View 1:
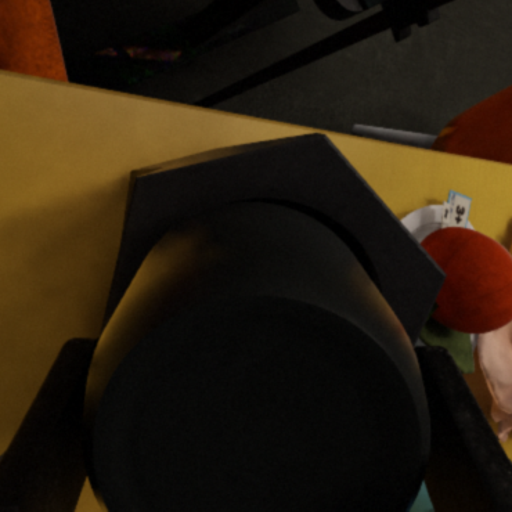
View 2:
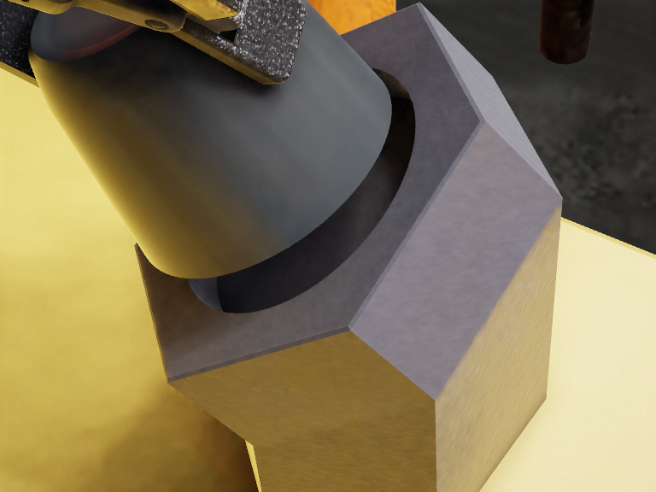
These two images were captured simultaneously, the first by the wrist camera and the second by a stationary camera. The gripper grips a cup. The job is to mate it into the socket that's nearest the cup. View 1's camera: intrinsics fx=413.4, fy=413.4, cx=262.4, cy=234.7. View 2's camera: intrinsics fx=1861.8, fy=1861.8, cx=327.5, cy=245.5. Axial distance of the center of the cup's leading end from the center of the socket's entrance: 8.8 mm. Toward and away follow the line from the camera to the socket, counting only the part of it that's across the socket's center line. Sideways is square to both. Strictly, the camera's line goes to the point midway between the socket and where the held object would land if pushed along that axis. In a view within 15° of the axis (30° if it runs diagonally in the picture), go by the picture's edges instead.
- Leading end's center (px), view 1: (252, 321)
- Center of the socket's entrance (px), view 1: (265, 310)
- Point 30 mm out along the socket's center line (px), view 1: (261, 355)
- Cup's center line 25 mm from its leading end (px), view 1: (252, 349)
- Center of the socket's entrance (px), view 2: (295, 186)
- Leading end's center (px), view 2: (264, 169)
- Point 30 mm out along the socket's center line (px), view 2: (222, 123)
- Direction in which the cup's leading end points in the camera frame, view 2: [0.52, 0.66, 0.55]
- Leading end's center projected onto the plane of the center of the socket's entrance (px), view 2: (285, 187)
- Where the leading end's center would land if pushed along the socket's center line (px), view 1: (254, 309)

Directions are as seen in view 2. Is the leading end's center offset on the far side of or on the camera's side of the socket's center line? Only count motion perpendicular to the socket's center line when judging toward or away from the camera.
Far side

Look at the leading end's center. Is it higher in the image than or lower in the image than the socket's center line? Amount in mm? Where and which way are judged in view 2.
1.9 mm lower

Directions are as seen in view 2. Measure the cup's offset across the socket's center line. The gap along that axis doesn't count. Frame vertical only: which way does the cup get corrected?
Toward the top

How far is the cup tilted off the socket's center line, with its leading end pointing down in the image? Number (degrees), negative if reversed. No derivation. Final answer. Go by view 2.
+9

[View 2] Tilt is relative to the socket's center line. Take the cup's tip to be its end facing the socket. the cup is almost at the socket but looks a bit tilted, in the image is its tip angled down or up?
its tip is angled down.
